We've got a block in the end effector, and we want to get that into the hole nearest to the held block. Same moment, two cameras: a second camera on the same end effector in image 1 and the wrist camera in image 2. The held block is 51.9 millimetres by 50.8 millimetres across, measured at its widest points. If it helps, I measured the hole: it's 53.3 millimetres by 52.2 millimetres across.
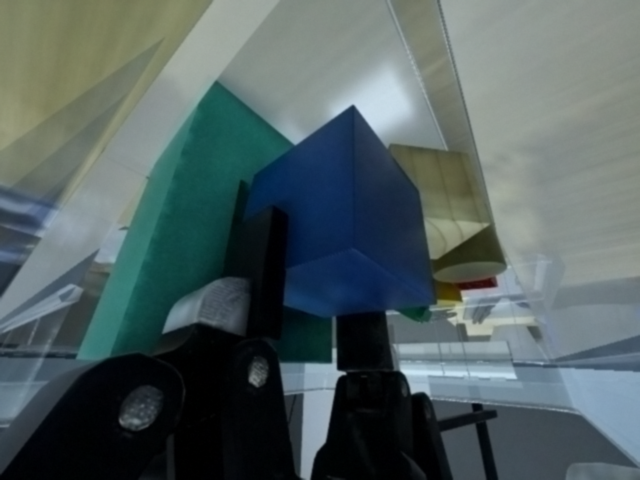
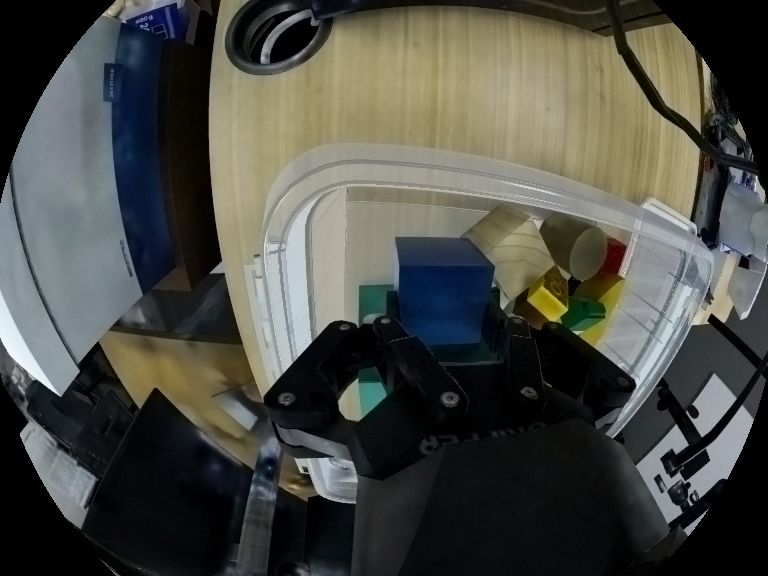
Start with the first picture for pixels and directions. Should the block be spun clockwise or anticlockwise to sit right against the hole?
anticlockwise
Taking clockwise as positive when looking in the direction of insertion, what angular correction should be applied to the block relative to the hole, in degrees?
-4°
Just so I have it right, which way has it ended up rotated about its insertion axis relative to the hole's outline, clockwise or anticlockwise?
Clockwise
